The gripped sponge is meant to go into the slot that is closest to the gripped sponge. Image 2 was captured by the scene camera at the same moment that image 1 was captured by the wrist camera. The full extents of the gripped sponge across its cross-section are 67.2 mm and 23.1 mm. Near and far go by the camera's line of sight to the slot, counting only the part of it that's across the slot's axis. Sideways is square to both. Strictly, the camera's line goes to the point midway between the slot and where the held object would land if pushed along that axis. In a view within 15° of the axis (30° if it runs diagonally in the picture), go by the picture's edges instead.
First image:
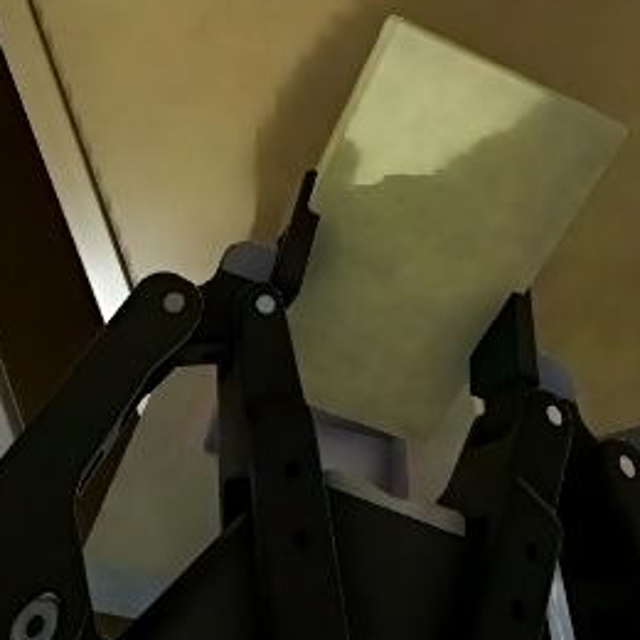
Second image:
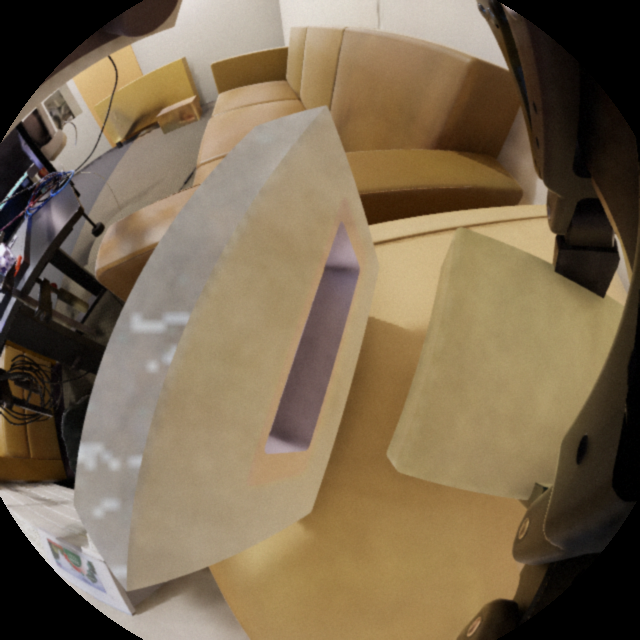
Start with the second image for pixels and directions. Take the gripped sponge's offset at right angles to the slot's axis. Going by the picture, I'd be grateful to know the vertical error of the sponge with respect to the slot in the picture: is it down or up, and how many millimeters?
Up, 4 mm
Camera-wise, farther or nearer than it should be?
Nearer
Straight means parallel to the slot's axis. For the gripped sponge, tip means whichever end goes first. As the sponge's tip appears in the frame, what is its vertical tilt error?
Tip tilted up
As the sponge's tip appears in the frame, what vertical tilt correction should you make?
Tip tilted down
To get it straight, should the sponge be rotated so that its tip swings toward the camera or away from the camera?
Away from the camera
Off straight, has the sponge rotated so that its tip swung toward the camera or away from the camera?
Toward the camera
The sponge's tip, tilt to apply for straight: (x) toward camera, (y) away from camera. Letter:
y
